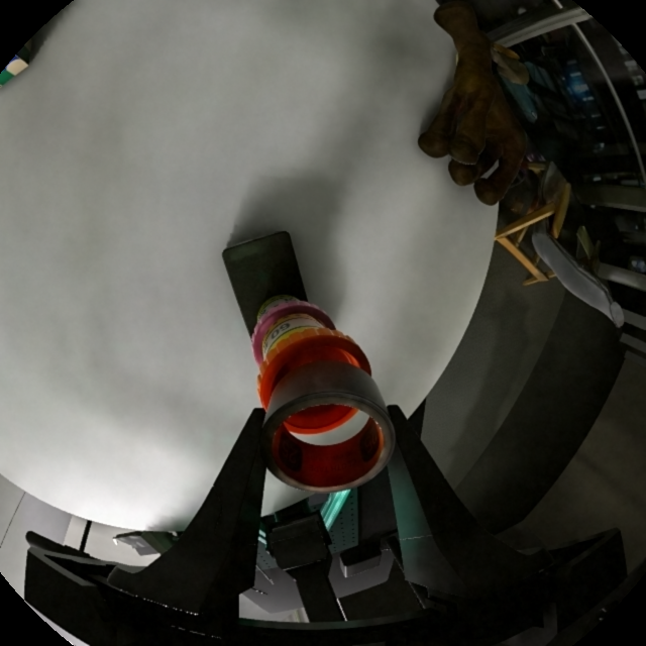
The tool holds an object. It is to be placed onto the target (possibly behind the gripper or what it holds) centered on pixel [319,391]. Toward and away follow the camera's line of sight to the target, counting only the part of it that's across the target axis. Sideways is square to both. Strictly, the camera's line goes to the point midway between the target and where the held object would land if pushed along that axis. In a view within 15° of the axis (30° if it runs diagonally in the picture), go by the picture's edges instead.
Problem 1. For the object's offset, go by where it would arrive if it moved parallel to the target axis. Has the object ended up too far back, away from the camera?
Yes

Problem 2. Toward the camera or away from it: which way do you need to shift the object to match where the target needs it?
Toward

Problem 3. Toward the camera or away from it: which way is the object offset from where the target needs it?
Away

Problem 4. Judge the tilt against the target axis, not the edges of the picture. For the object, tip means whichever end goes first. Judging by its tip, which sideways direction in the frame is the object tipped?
Right

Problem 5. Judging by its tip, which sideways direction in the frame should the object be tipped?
Left

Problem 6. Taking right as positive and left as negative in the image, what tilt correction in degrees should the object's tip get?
-12.1°

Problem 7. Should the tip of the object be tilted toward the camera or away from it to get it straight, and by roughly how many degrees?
Toward the camera, 9.8°
